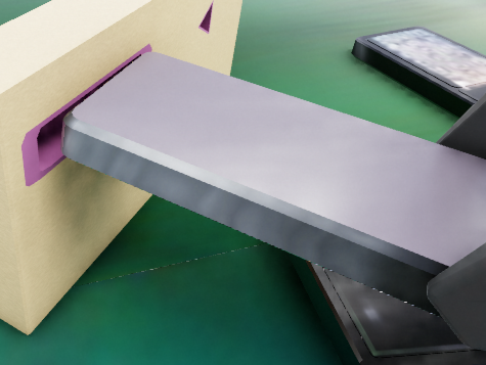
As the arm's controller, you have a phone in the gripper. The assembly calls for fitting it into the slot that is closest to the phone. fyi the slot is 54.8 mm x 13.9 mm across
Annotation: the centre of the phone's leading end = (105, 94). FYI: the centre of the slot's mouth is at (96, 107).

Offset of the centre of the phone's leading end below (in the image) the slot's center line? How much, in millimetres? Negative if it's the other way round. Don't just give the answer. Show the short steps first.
Leading end at (105, 94), slot at (96, 107)
Gap along the axis ≈ 3.6 mm
Pushed straight in, it lands at (94, 91)
Its miss has a component of 14.9 px toward the top of the picture
Scale that way ≈ 3.47 px/mm
Offset = 14.9 / 3.47 = 4.3 mm
Final answer: -4.3
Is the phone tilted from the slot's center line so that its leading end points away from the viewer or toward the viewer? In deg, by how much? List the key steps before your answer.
If it were straight, the phone would be seen about 62° from end-on
It's seen about 69° from end-on
Its back end leans 69 - 62 = 7° away from the viewer, so its leading end points toward the viewer
Final answer: 7° toward
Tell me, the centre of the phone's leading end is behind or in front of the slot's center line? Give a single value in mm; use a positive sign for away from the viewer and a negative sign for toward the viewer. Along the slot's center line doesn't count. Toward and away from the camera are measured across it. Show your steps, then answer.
Leading end at (105, 94), slot at (96, 107)
Gap along the axis ≈ 3.6 mm
Pushed straight in, it lands at (94, 91)
Its miss has a component of 7.0 px toward the viewer
Scale that way ≈ 1.66 px/mm
Offset = 7.0 / 1.66 = 4.2 mm
Final answer: -4.2
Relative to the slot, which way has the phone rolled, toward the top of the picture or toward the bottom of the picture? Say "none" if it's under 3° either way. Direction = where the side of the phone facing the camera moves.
Up
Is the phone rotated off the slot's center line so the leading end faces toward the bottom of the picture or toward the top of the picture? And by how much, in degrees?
2° up
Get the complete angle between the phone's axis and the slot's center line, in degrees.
7
